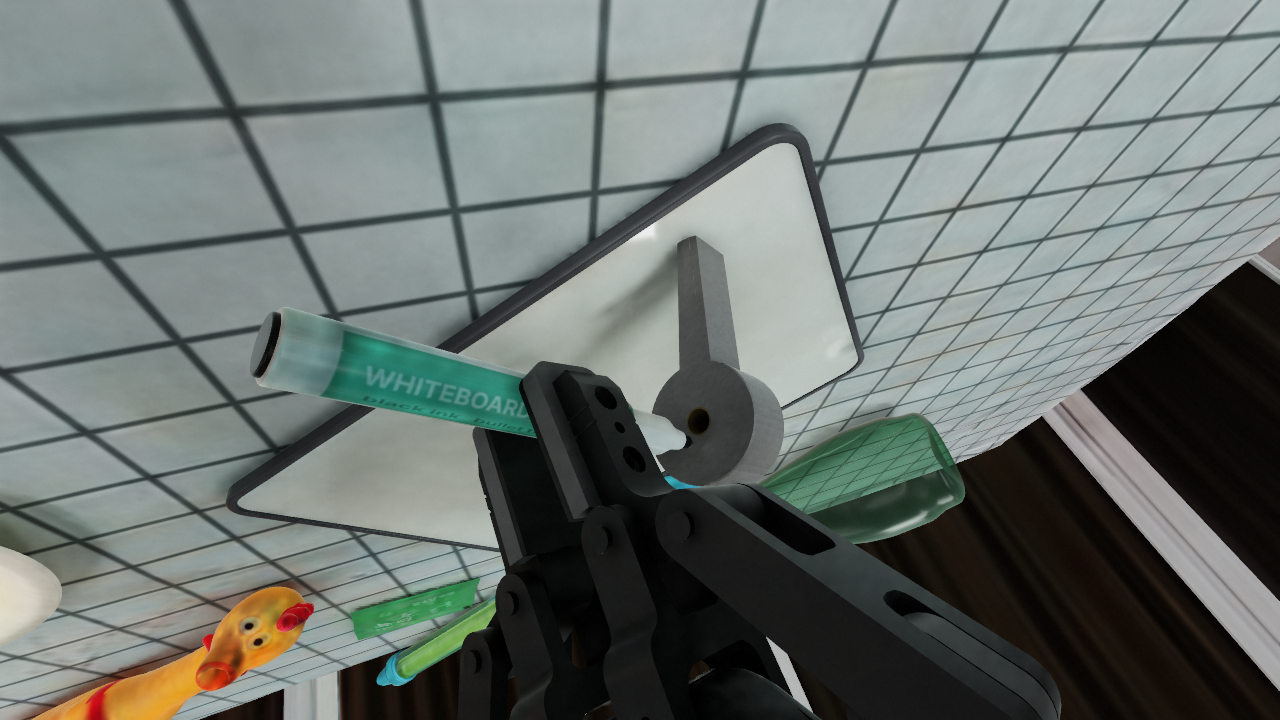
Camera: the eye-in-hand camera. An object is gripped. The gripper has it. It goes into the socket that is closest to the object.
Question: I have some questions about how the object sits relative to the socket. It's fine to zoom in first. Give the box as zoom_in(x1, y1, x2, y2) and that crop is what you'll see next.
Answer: zoom_in(600, 380, 740, 520)
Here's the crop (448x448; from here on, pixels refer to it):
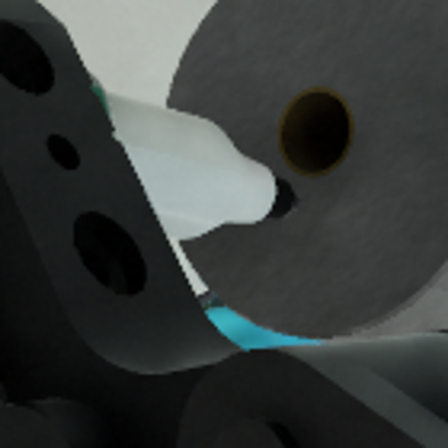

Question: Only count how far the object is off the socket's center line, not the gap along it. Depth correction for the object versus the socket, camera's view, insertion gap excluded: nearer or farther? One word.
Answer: farther

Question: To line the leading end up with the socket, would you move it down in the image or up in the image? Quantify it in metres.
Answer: up, 0.0077 m

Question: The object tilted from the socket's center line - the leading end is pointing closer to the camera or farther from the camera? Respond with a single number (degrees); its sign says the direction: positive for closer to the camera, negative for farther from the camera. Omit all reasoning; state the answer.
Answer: 4
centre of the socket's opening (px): [315, 131]
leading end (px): [294, 202]
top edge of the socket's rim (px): [324, 92]
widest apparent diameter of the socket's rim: 81 px
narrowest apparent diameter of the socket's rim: 66 px
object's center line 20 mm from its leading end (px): [164, 172]
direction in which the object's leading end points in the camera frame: [0.69, 0.25, 0.68]

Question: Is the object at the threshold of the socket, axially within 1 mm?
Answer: no
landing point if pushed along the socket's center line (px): [313, 206]
